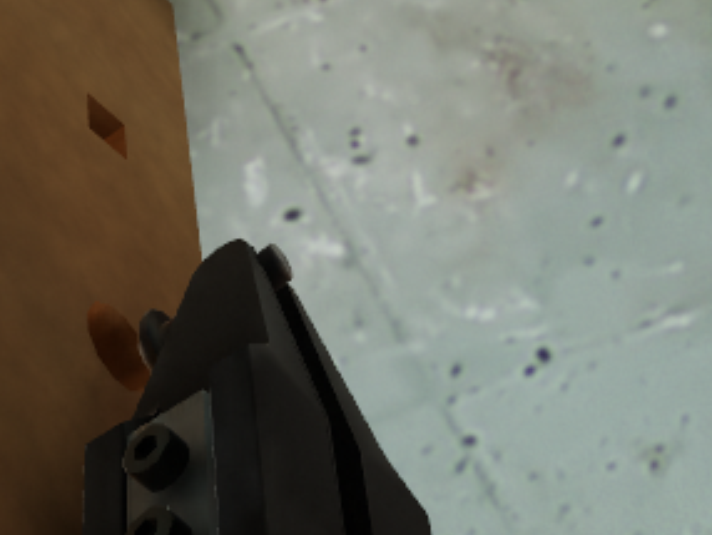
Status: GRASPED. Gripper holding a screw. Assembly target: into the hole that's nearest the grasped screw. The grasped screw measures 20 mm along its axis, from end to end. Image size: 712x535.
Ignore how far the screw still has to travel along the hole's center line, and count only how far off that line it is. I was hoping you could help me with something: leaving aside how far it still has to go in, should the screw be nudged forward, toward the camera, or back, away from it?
back

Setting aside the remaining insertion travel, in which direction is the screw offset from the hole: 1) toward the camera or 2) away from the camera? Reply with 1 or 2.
1

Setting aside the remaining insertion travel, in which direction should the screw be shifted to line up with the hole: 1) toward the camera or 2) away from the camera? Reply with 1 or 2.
2

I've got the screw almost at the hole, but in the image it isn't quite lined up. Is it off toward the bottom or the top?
bottom

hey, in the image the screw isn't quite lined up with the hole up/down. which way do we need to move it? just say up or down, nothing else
up
